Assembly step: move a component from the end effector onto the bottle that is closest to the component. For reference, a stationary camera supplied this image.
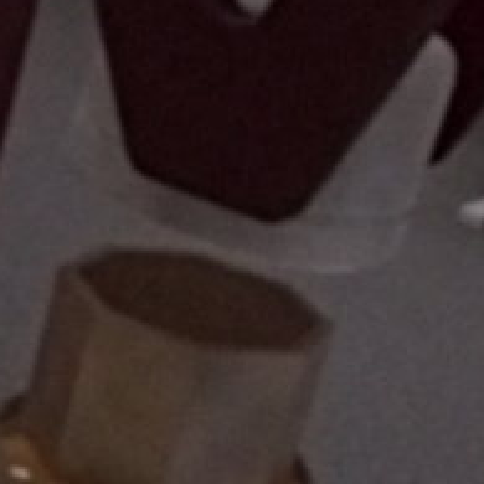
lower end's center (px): (237, 194)
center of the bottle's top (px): (201, 297)
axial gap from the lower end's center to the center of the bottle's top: 10.5 mm
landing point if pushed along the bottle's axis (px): (207, 299)
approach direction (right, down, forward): [-0.30, 0.93, 0.19]
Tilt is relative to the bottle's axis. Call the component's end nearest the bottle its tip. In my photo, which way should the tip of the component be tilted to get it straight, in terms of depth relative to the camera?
Toward the camera
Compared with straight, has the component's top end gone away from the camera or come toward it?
Toward
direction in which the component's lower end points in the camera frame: [-0.35, 0.91, 0.23]
